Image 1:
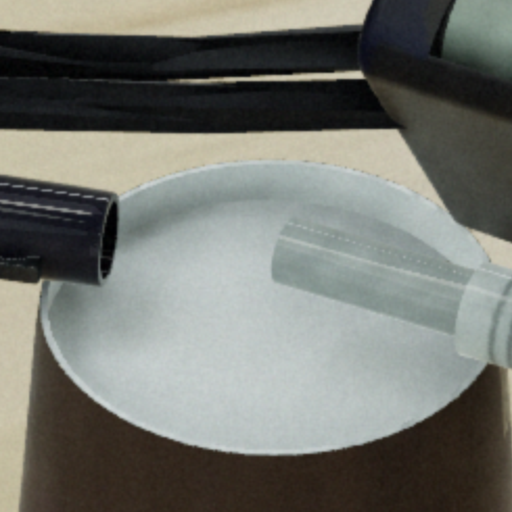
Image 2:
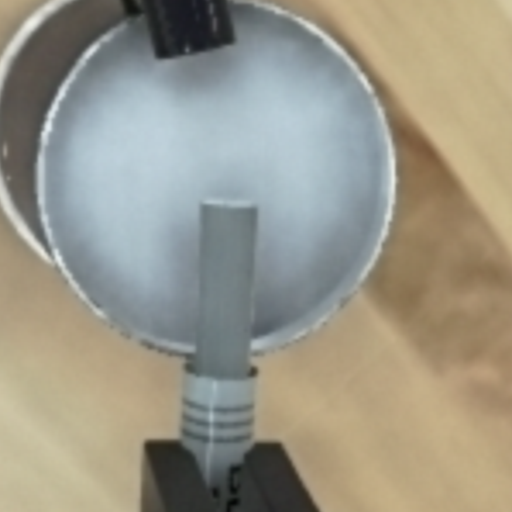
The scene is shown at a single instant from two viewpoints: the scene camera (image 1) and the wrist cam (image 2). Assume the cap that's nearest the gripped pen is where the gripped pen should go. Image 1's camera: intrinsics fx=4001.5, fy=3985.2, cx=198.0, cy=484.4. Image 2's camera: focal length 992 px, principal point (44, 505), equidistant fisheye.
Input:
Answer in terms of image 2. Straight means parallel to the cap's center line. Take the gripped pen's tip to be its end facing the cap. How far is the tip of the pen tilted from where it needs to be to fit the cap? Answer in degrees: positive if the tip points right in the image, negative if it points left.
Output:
+14°
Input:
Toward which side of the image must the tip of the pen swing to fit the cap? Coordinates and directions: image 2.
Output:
Left
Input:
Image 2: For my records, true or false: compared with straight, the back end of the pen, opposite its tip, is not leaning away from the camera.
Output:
True
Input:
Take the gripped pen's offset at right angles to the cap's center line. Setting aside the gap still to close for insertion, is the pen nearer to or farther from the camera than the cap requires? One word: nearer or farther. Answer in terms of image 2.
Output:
nearer
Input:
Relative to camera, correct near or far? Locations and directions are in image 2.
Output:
Far
